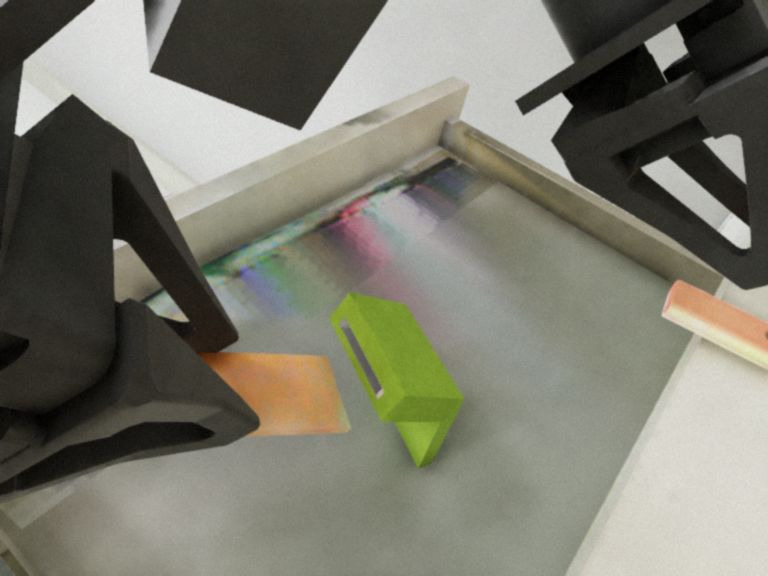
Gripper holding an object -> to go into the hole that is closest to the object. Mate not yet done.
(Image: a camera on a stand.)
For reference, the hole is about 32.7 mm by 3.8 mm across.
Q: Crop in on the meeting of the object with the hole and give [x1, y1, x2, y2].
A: [160, 280, 420, 540]
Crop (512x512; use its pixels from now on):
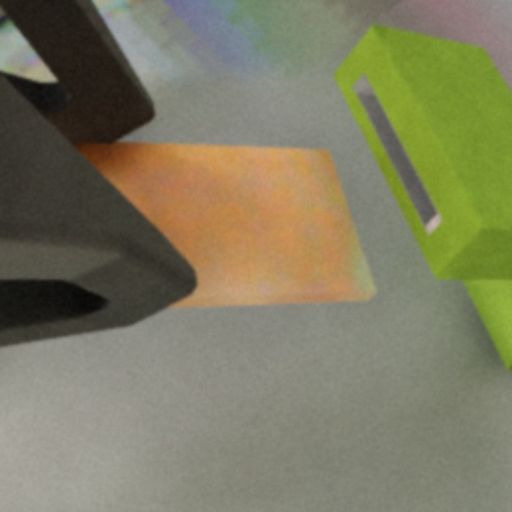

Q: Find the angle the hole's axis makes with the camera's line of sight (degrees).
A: 47

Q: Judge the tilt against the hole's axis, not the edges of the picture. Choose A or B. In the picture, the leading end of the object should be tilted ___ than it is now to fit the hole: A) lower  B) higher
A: A

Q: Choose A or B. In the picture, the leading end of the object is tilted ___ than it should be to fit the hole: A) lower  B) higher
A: B

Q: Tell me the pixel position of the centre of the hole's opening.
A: (394, 149)

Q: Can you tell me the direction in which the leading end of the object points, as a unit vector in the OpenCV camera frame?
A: [0.81, 0.11, 0.57]

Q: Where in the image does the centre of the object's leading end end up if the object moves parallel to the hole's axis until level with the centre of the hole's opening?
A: (362, 222)

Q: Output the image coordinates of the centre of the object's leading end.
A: (349, 221)

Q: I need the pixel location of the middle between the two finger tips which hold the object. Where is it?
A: (143, 209)

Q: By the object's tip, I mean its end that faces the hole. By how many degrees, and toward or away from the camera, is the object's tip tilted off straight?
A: 10 degrees, toward the camera.

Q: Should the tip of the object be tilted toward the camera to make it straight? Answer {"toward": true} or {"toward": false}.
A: {"toward": false}

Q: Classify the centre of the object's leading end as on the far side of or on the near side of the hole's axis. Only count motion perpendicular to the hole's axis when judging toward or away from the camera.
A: Far side

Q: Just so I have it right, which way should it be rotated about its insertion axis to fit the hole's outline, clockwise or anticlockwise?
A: Anticlockwise

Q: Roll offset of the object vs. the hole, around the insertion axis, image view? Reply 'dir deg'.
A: cw 3

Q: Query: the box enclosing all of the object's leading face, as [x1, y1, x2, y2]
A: [322, 149, 378, 300]

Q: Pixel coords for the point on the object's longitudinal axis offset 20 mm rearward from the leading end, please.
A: (252, 221)
